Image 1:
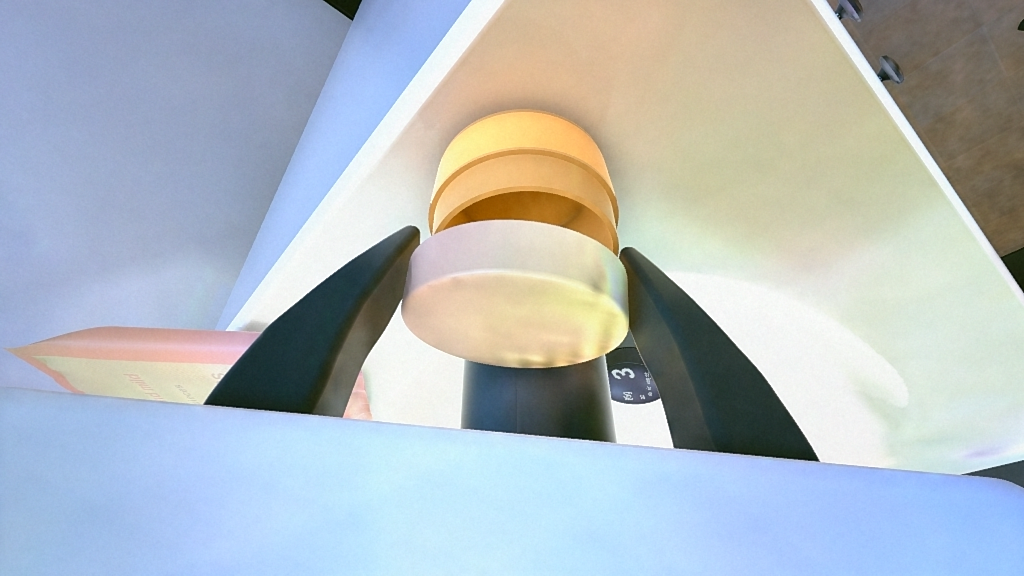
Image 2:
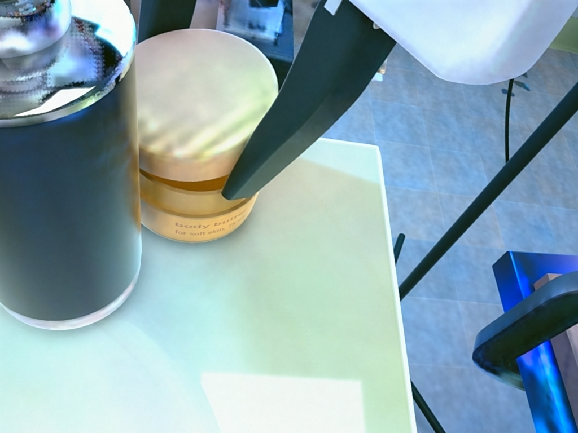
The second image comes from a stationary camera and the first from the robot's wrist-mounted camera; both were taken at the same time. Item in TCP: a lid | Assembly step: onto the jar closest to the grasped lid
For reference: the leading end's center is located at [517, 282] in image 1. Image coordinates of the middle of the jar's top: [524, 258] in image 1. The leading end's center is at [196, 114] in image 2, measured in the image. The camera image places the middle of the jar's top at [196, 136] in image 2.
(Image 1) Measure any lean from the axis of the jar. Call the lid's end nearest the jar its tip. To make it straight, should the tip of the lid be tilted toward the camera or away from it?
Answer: The tip should be tilted 10° away from the camera.
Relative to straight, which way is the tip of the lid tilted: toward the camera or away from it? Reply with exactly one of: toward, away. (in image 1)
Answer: toward
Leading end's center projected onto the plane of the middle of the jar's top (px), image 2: [194, 132]
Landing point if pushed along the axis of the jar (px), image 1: [516, 256]
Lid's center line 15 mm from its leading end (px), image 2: [191, 90]
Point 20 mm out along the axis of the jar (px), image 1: [526, 303]
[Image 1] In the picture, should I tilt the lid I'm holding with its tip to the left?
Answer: Yes
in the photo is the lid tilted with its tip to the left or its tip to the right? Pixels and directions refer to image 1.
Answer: right
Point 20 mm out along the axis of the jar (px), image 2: [200, 105]
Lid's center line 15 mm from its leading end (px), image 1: [514, 323]
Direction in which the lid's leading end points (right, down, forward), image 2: [-0.02, 0.51, 0.86]
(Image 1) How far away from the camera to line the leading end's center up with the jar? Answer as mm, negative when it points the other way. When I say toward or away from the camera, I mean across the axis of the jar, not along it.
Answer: 1
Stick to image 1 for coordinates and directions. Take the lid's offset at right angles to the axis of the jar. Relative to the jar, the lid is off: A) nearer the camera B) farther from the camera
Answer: A
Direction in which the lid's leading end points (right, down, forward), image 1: [0.07, -0.88, 0.47]
